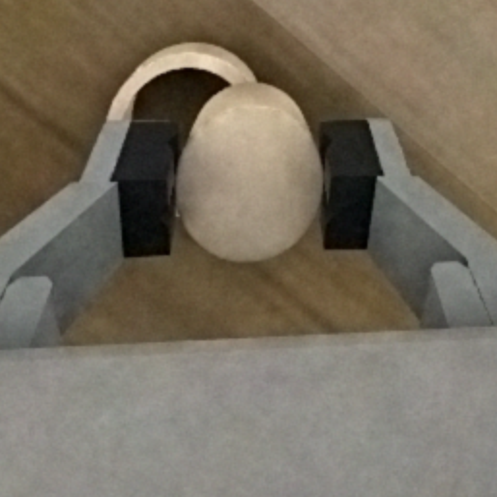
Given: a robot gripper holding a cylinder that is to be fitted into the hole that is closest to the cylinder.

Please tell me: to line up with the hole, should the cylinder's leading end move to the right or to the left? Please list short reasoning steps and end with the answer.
Leading end at (250, 141), hole at (186, 134)
Gap along the axis ≈ 2.3 mm
Pushed straight in, it lands at (250, 137)
Its miss has a component of 63.7 px to the right
Scale that way ≈ 3.97 px/mm
Offset = 63.7 / 3.97 = 16.0 mm
=> Left
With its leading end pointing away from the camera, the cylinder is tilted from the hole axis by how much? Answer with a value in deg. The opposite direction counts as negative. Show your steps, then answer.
If it were straight, the cylinder would be seen about 21° from end-on
It's seen about 15° from end-on
Its back end leans 21 - 15 = 6° nearer to the camera, so its leading end points further from the camera
=> +6
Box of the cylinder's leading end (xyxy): [190, 81, 307, 203]
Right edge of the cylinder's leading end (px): (307, 147)
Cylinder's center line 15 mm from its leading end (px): (250, 160)
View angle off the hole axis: 21 deg
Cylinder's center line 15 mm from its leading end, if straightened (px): (250, 167)
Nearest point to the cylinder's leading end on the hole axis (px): (185, 137)
